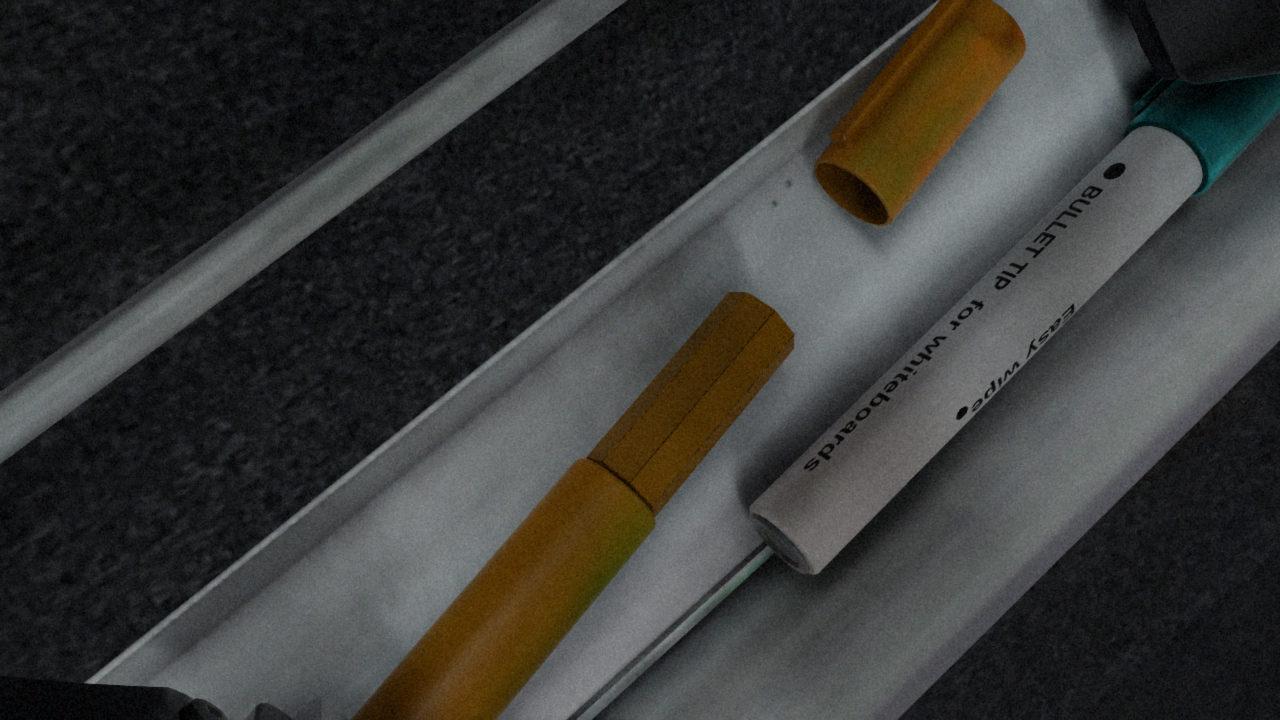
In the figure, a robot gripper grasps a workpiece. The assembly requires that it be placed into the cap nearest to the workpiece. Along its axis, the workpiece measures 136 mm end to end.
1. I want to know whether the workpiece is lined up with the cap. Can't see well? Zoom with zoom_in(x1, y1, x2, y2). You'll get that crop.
zoom_in(540, 60, 980, 500)
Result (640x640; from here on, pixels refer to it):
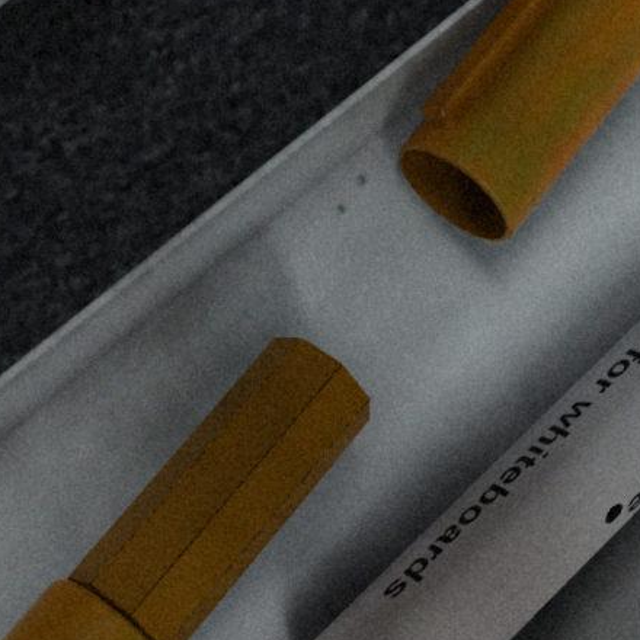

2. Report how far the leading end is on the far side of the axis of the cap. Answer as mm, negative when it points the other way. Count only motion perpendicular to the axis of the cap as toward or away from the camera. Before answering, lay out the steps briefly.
Leading end at (322, 379), cap at (453, 195)
Gap along the axis ≈ 27.1 mm
Pushed straight in, it lands at (473, 197)
Its miss has a component of 10.7 px nearer to the camera
Scale that way ≈ 3.19 px/mm
Offset = 10.7 / 3.19 = 3.4 mm
Answer: -3.4

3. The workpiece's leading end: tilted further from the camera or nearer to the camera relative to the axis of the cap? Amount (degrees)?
further, 9°
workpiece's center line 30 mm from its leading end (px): (150, 582)
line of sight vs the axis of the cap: 70°
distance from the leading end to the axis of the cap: 3.9 mm
